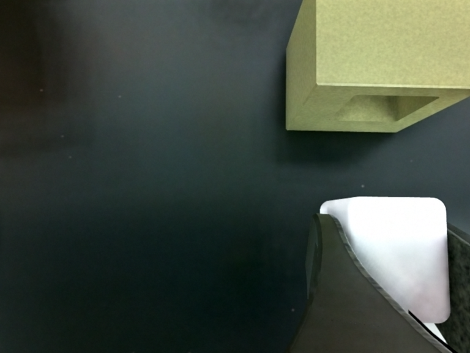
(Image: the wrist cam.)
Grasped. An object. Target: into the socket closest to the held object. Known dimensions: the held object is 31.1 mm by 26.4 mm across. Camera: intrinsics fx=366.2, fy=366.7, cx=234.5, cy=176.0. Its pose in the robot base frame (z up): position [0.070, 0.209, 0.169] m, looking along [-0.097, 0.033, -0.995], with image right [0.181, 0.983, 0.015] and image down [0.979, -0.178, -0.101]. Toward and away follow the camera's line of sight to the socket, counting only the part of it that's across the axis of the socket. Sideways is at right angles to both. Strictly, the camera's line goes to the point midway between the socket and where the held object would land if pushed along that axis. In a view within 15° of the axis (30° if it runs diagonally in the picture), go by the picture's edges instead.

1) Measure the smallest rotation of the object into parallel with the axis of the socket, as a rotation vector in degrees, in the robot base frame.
[0, 0, 0]

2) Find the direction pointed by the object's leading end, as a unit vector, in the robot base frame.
[-0.98, 0.19, 0.00]

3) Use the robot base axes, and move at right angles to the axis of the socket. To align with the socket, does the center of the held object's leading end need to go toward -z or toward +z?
-z

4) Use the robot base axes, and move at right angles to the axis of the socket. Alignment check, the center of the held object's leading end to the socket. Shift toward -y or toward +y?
+y

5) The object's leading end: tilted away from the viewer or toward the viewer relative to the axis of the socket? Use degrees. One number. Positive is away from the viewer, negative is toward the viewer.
0

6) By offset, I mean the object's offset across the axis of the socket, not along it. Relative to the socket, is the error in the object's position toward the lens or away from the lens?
Toward the lens

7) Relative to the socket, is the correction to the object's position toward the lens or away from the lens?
Away from the lens

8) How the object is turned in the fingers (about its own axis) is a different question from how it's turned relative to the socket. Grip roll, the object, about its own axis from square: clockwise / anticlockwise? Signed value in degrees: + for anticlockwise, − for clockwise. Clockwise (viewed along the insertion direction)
-1

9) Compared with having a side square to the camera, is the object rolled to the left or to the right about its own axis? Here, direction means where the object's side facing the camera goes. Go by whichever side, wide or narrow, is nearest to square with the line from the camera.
right
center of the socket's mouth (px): (378, 109)
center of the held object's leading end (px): (374, 199)
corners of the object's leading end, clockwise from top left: (320, 200), (351, 196), (445, 197), (392, 201)
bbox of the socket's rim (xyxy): [328, 94, 441, 121]
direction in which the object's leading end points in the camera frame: [0.01, -0.99, 0.10]
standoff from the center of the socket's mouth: 34.3 mm
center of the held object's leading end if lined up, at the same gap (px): (380, 202)
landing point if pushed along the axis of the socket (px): (372, 90)
